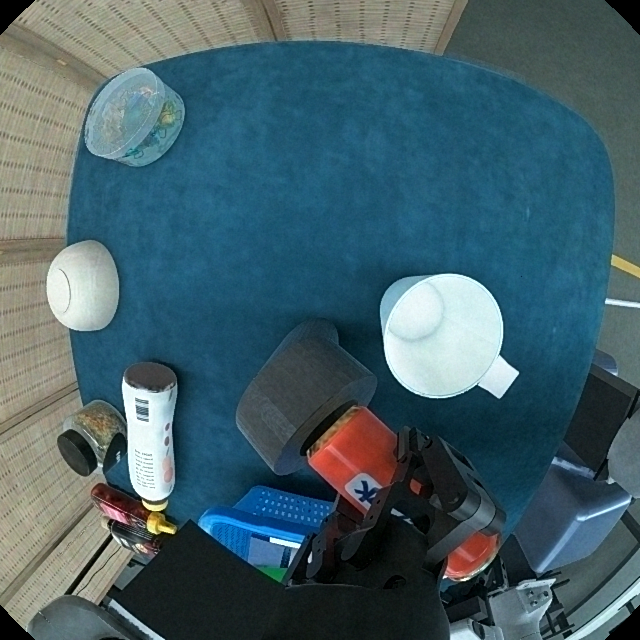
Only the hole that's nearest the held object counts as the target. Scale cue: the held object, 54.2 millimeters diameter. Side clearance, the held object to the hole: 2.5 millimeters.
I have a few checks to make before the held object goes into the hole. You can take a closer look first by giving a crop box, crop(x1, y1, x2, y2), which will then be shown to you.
crop(170, 290, 500, 620)
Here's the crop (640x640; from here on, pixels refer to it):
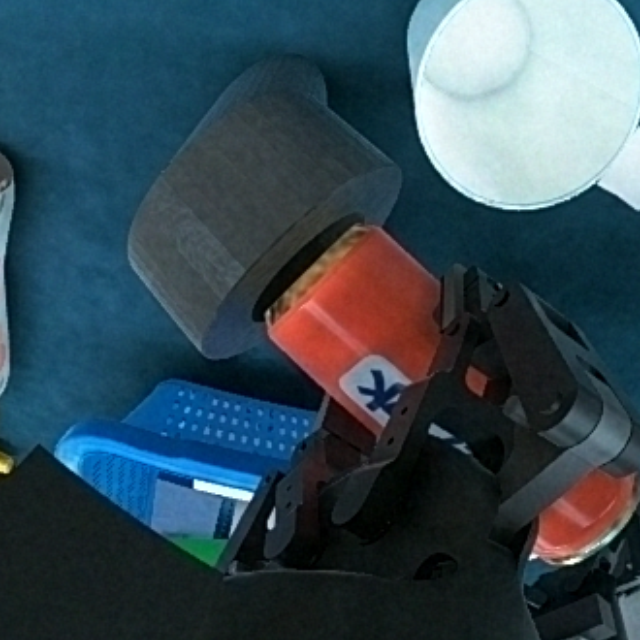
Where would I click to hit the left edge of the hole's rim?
(255, 322)
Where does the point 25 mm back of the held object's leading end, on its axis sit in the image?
(362, 317)
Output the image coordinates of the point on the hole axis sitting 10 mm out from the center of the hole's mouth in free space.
(328, 287)
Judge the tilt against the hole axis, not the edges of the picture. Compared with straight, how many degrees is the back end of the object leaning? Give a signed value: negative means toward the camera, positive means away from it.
+13°
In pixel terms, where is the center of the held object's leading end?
(311, 269)
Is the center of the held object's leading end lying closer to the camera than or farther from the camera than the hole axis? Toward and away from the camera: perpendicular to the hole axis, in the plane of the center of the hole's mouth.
Closer
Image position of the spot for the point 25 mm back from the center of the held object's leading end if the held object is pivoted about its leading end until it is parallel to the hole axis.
(361, 317)
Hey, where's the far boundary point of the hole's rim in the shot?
(322, 281)
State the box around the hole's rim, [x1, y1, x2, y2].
[251, 212, 364, 322]
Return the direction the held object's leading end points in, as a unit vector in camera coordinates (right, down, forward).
[-0.70, -0.64, 0.30]
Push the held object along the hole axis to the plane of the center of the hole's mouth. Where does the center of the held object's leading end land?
(301, 259)
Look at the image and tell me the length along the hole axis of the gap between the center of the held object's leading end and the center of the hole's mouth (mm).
5.1
